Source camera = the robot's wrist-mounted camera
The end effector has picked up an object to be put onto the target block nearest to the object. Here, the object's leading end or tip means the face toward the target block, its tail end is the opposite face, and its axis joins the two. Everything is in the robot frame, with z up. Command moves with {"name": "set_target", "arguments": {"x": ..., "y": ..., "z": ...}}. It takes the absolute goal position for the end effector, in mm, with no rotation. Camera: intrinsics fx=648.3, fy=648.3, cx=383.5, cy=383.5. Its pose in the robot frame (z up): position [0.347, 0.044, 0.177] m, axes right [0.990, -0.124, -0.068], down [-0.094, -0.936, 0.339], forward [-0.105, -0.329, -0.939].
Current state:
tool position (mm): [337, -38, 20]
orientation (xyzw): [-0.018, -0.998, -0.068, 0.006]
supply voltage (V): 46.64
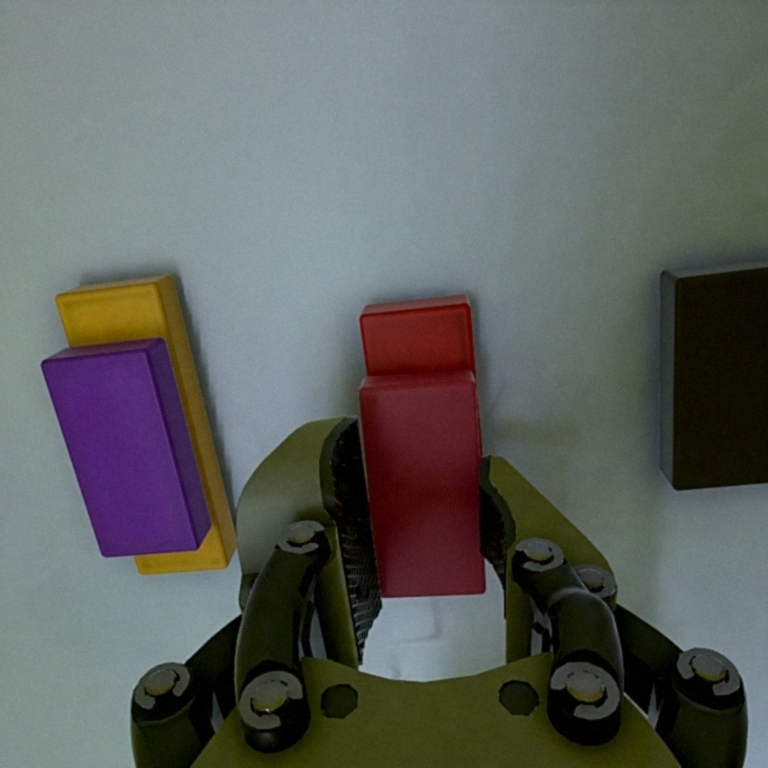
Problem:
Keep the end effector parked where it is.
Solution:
{"name": "set_target", "arguments": {"x": 337, "y": -38, "z": 20}}
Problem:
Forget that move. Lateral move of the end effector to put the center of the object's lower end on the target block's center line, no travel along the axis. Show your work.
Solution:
Now at [337, -38, 20]
Move by [2, 17, 0]
x: 337 + 2 = 339
y: -38 + 17 = -21
z: 20 + 0 = 20
So: {"name": "set_target", "arguments": {"x": 339, "y": -21, "z": 20}}
